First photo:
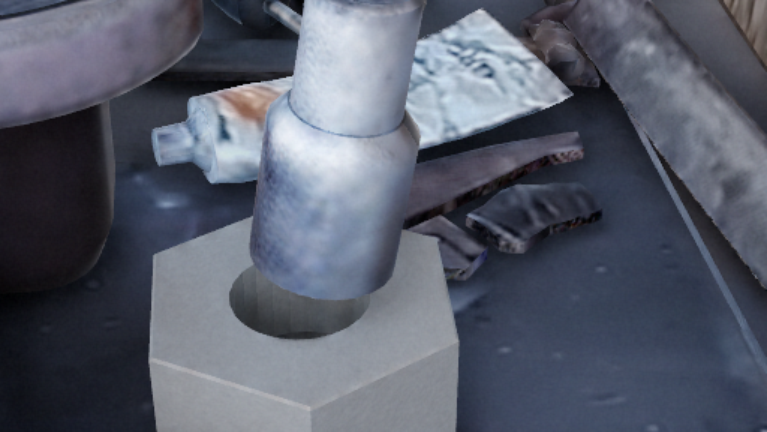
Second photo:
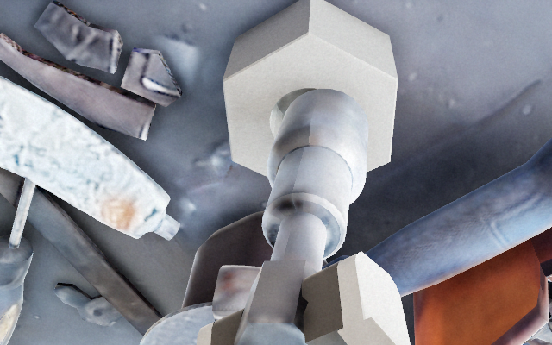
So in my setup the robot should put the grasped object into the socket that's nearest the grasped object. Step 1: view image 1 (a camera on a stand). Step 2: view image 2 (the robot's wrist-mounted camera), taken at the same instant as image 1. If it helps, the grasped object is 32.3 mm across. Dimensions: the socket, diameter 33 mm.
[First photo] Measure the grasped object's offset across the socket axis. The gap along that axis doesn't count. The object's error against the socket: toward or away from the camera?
Toward

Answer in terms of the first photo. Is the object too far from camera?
No

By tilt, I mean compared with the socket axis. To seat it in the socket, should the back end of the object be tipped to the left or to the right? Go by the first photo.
left

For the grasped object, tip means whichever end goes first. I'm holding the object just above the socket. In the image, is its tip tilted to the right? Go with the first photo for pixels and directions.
No

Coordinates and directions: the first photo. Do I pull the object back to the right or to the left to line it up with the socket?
left

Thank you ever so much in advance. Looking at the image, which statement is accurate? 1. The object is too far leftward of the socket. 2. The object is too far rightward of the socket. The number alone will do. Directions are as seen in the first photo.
2
